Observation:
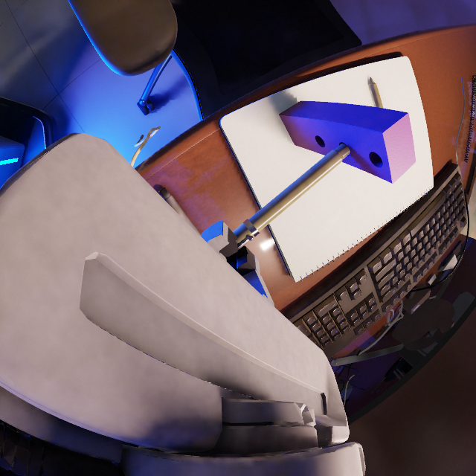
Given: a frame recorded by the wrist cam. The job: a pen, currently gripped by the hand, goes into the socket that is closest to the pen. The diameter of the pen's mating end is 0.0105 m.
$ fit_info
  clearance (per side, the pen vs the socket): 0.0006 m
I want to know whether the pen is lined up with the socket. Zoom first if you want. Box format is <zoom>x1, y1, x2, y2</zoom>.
<zoom>300, 100, 400, 200</zoom>
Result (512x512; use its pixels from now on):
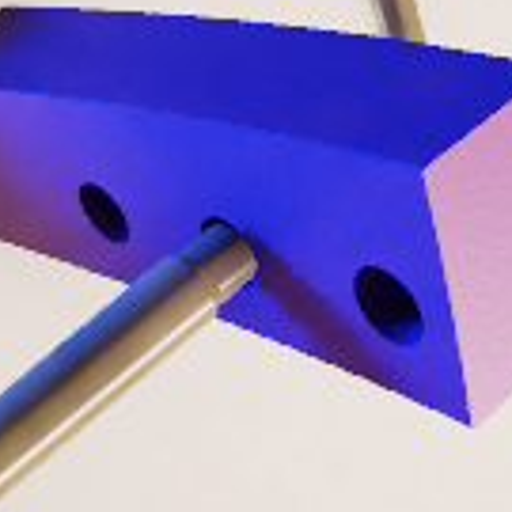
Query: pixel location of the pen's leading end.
(235, 249)
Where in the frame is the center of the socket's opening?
(230, 252)
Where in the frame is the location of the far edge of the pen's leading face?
(223, 258)
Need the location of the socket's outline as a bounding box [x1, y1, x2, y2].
[200, 216, 260, 287]
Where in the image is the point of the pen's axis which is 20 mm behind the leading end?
(139, 329)
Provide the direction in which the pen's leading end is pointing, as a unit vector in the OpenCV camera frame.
[0.76, -0.64, -0.07]
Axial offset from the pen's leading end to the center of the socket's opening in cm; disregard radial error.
0.14 cm
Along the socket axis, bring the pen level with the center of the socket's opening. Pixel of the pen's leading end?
(241, 244)
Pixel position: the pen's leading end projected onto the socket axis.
(223, 257)
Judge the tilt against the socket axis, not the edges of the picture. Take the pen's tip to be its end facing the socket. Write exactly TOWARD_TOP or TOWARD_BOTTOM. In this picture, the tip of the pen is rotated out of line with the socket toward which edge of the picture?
TOWARD_TOP
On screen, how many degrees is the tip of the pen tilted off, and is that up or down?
3°, up
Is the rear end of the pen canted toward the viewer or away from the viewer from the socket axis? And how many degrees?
away, 1°
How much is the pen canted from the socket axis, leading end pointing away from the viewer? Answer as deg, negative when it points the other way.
-1
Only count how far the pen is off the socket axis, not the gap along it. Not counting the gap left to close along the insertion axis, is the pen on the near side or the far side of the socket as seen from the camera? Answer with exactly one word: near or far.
near
